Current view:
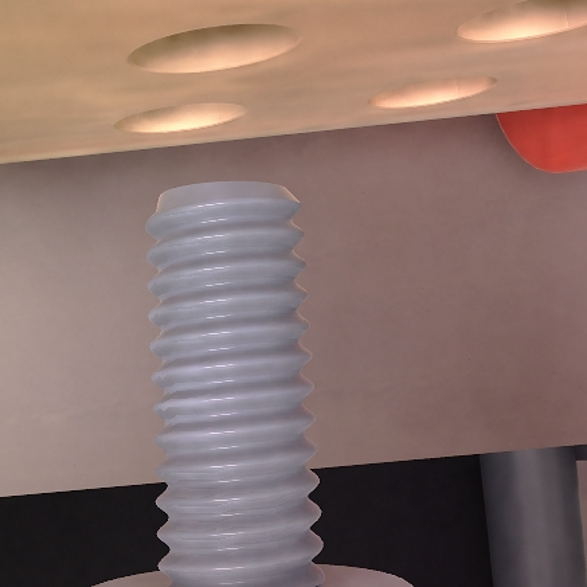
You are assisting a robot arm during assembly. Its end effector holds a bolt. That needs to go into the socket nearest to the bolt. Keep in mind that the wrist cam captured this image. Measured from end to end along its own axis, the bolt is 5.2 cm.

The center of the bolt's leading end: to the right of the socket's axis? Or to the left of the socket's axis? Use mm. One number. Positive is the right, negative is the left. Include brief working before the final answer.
Leading end at x=227, y=193, socket at x=214, y=49
Gap along the axis ≈ 14.7 mm
Pushed straight in, it lands at x=209, y=49
Its miss has a component of 5.2 px to the left
Scale that way ≈ 9.9 px/mm
Offset = 5.2 / 9.9 = 0.5 mm
=> -0.5
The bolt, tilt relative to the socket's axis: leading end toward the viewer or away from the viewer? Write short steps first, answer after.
Leading end at x=227, y=193
30 mm back along its center line: x=242, y=498
If it were straight, that would be at x=265, y=493
The difference has a component of 3.7 px toward the viewer
At about 1.7 px/mm, that's 3.7 / 1.7 = 2.2 mm
Its back end leans asin(2.2 / 30) = 4° that way, so its leading end points away from the viewer
=> away
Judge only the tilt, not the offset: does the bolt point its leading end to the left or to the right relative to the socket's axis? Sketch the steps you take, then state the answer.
Leading end at x=227, y=193
30 mm back along its center line: x=242, y=498
If it were straight, that would be at x=265, y=493
The difference has a component of 23.3 px to the left
At about 10.25 px/mm, that's 23.3 / 10.25 = 2.3 mm
Its back end leans asin(2.3 / 30) = 4° that way, so its leading end points to the right
=> right
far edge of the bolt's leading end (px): x=228, y=206
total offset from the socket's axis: 0.6 mm
